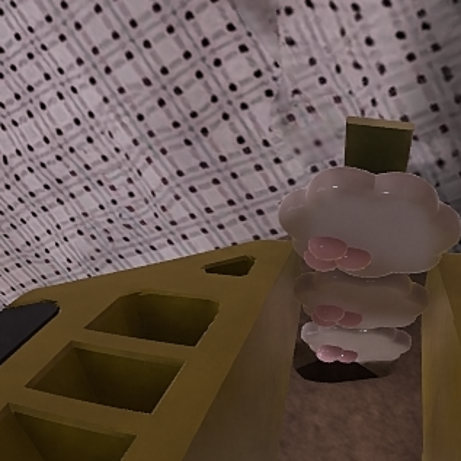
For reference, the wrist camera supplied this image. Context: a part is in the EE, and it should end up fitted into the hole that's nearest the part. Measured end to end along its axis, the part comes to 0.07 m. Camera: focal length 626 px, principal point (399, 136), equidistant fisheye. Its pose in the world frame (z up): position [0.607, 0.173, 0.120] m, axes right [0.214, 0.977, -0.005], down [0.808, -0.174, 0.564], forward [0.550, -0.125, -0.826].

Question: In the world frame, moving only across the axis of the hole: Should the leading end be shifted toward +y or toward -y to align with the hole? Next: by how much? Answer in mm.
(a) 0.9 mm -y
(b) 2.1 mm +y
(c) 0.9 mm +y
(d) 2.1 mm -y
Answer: d
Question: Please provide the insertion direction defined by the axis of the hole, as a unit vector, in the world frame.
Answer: [0.85, -0.31, -0.43]
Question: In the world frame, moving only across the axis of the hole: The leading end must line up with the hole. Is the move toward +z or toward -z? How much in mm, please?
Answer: +z, 0.1 mm
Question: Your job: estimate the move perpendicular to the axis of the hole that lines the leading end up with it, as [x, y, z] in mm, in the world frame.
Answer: [-0.7, -2.1, 0.1]
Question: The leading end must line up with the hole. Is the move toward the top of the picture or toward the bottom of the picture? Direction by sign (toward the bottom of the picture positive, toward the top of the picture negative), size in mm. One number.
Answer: 0.0
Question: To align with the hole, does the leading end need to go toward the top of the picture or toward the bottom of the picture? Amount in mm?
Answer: 0.0 mm
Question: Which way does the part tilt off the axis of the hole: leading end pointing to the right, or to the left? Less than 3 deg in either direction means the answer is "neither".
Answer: neither
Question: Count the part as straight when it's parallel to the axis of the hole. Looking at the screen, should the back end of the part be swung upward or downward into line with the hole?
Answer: downward
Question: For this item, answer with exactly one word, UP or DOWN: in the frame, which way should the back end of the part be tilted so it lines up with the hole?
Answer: DOWN
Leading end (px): (354, 356)
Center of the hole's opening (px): (342, 357)
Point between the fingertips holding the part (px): (362, 277)
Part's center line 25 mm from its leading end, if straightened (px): (361, 328)
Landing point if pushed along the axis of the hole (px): (353, 358)
